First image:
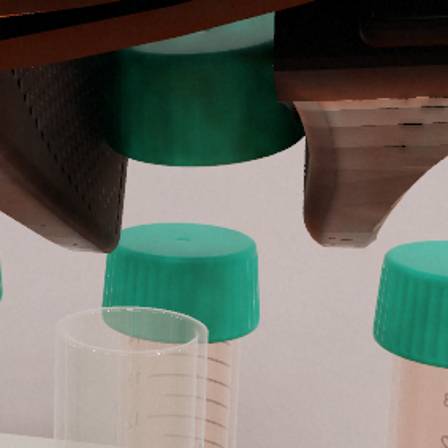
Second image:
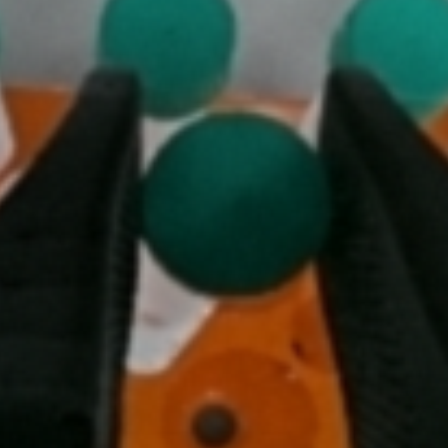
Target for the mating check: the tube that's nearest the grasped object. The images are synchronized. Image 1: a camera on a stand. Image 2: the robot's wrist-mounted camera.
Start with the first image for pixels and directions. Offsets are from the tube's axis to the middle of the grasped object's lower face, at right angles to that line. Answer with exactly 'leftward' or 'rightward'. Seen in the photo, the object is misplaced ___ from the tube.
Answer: rightward
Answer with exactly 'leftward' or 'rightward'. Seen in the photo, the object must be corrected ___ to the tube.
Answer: leftward
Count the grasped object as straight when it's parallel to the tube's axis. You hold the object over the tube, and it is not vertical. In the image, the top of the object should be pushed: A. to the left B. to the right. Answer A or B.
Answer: B
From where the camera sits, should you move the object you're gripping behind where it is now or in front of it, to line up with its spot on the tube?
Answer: In front
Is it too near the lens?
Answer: No
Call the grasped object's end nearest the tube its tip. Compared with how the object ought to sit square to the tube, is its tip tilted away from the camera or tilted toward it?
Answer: Away from the camera
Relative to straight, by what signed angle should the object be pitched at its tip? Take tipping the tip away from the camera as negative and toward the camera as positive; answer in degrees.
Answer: +9°
